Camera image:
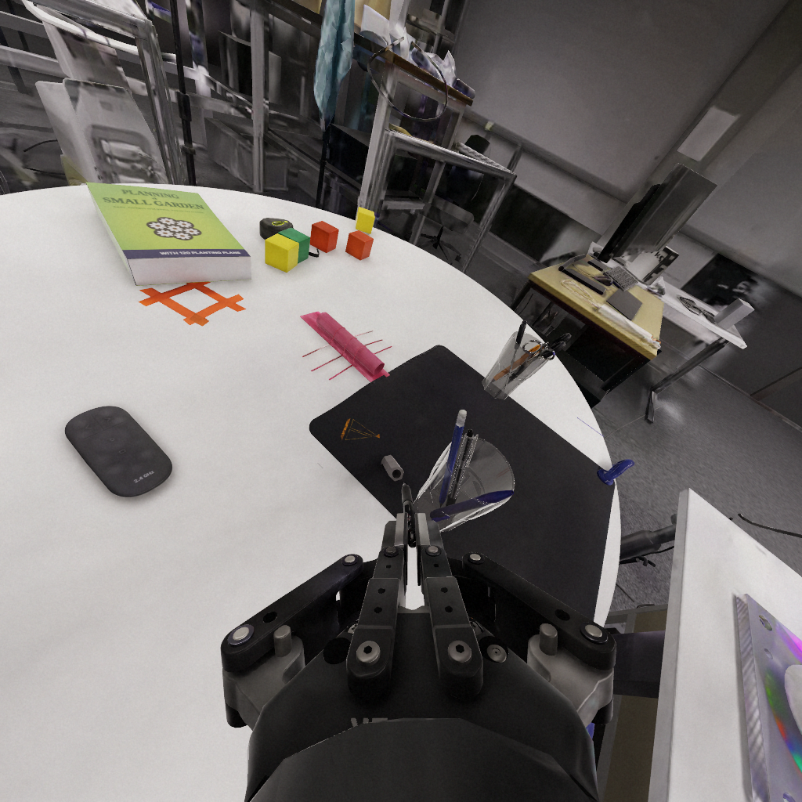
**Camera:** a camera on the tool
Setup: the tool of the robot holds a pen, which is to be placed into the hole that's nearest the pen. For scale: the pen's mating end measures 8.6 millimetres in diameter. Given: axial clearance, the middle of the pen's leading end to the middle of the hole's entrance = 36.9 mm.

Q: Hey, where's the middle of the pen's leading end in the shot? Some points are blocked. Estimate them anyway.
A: [405, 482]
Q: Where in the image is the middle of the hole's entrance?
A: [396, 473]
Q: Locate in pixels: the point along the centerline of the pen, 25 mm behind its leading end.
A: [405, 489]
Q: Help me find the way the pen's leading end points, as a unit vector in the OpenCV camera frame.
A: [-0.02, 0.01, 1.00]
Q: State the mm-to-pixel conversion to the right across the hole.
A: 0.8
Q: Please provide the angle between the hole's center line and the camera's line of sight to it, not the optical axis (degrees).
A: 20.2°
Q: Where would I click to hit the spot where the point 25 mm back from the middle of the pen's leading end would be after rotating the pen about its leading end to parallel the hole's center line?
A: [410, 490]
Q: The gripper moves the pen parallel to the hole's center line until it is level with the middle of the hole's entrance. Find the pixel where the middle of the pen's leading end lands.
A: [398, 472]
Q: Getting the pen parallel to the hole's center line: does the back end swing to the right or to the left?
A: Right
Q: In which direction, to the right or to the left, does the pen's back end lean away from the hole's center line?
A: Left
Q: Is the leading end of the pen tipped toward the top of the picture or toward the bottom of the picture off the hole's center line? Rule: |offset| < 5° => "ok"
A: ok
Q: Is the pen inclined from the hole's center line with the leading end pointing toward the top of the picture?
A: No
